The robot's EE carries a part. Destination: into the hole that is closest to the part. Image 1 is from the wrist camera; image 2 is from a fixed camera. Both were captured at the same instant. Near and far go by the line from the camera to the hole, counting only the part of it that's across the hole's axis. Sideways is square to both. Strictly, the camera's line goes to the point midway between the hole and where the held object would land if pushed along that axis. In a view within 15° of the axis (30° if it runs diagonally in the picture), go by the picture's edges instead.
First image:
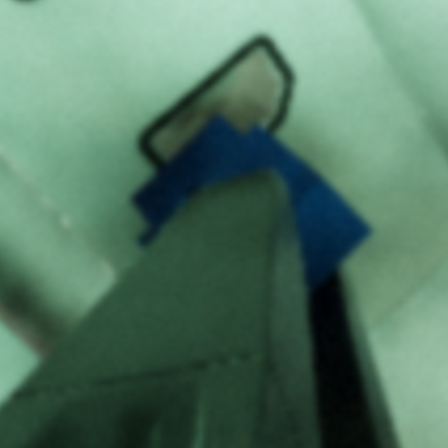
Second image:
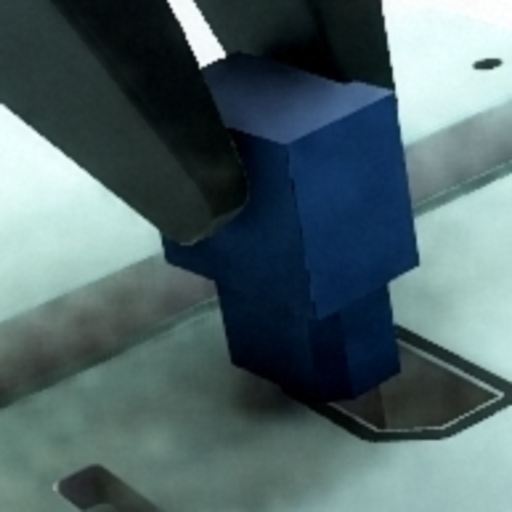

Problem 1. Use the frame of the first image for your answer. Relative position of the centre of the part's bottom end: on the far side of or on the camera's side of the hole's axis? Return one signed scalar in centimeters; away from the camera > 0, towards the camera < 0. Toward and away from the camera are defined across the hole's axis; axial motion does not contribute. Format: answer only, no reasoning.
0.20

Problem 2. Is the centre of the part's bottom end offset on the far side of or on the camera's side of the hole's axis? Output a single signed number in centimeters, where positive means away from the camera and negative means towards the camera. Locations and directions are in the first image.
0.20

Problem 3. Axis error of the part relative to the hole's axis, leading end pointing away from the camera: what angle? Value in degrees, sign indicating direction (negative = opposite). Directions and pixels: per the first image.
0

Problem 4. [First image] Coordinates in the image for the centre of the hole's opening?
(225, 119)

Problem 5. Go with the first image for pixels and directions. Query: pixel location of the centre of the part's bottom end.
(190, 172)

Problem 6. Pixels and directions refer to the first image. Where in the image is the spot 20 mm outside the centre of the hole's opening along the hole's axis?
(300, 185)

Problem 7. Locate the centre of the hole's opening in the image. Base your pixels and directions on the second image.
(387, 382)

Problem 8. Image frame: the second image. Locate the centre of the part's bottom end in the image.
(308, 364)

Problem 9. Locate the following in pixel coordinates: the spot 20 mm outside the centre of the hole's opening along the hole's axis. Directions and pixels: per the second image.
(353, 175)

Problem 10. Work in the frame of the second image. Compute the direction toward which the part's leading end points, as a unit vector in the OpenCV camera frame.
[0.15, 0.88, 0.45]

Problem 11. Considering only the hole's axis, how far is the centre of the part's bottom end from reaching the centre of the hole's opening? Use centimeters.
0.02 cm

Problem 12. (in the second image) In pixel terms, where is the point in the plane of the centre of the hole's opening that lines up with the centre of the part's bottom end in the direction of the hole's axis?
(308, 366)

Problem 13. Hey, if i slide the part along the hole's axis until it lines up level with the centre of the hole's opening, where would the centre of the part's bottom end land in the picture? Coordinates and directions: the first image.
(190, 171)
